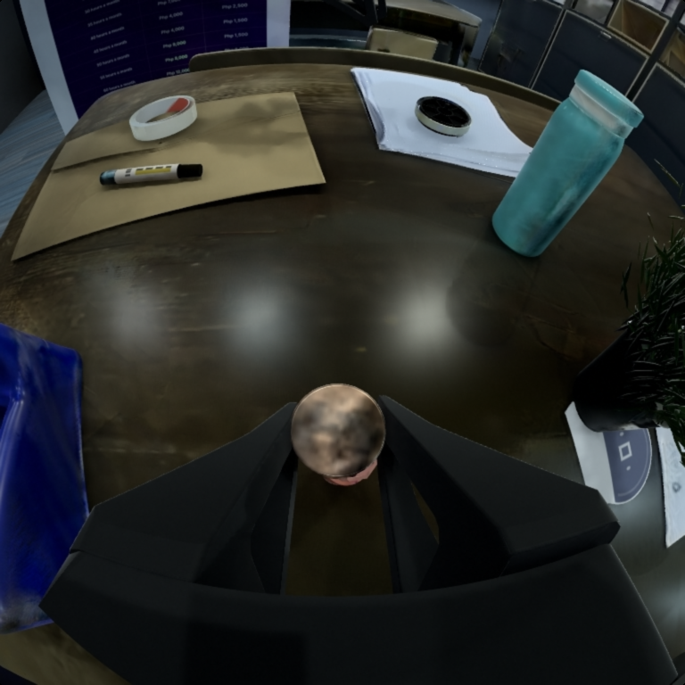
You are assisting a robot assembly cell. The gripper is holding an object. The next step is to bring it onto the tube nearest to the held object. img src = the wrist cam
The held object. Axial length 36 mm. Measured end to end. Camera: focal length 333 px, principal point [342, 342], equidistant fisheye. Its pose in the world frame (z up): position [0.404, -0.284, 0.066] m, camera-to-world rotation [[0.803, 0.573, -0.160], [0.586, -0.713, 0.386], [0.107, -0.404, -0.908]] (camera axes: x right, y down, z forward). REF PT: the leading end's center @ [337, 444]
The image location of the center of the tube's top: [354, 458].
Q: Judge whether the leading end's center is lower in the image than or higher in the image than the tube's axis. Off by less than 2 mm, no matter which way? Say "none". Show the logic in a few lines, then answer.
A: Leading end at [337, 444], tube at [354, 458]
Gap along the axis ≈ 24.9 mm
Pushed straight on, it lands at [332, 450]
Its miss has a component of 7.8 px up in the image
Scale that way ≈ 2.22 px/mm
Offset = 7.8 / 2.22 = 3.5 mm
=> higher

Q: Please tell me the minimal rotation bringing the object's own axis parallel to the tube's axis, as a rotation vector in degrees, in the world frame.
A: [-3, 4, 0]

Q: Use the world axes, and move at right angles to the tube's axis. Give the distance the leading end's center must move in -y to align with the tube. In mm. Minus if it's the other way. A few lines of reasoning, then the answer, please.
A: Move right ≈ 10.1 mm, along [0.81, 0.59, 0.00]
Move down in the image ≈ 3.5 mm, along [0.59, -0.81, 0.00]
y: 10.1 × 0.59 + 3.5 × -0.81 = 3.1 mm
=> -3.1

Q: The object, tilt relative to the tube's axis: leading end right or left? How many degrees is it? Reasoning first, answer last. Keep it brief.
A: Leading end at [337, 444]
30 mm back along its center line: [337, 432]
If it were straight, that would be at [347, 432]
The difference has a component of 9.3 px left
At about 3.53 px/mm, that's 9.3 / 3.53 = 2.6 mm
Its back end leans asin(2.6 / 30) = 5° that way, so its leading end points right
=> right, 5°

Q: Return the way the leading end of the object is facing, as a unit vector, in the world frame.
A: [0.07, 0.05, -1.00]

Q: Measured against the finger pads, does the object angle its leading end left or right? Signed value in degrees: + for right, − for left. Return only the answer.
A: +1

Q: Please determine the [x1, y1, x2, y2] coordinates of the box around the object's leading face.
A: [302, 410, 372, 479]

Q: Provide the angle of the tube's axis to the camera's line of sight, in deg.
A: 9°

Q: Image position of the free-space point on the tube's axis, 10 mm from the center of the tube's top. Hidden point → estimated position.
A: [358, 456]
